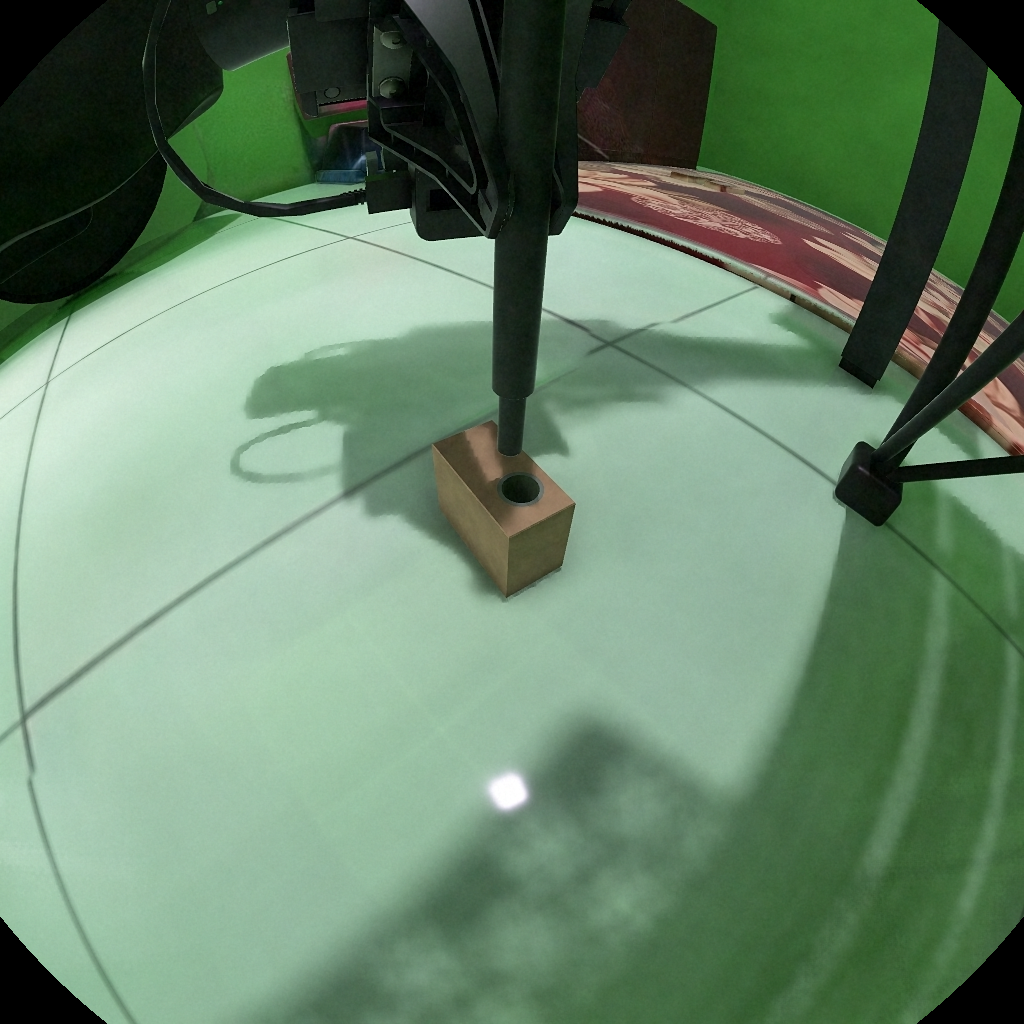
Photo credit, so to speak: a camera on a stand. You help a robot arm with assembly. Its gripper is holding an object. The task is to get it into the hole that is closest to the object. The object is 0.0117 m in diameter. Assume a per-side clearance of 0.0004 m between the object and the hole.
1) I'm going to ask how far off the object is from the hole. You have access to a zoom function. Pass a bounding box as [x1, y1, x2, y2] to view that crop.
[410, 290, 660, 540]
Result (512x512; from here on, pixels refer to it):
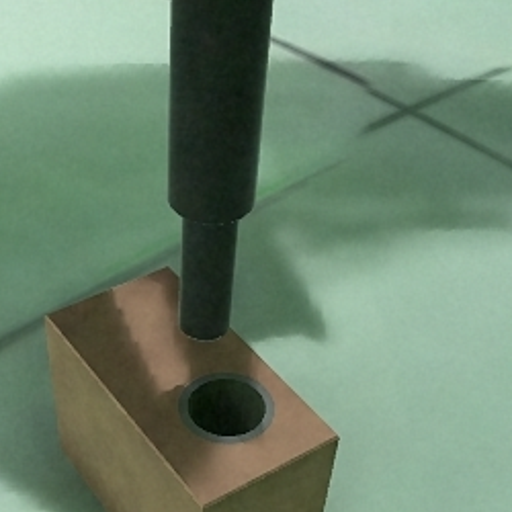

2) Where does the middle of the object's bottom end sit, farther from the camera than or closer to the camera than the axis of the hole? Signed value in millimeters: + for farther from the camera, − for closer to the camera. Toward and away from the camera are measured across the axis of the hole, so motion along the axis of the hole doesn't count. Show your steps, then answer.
Leading end at (204, 326), hole at (226, 406)
Gap along the axis ≈ 15.6 mm
Pushed straight in, it lands at (201, 398)
Its miss has a component of 7.1 px farther from the camera
Scale that way ≈ 4.53 px/mm
Offset = 7.1 / 4.53 = 1.6 mm
So: 1.6
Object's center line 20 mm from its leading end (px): (210, 217)
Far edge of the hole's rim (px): (227, 378)
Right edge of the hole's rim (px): (266, 409)
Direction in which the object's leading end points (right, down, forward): [-0.04, 0.64, 0.77]
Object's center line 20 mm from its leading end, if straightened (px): (208, 217)
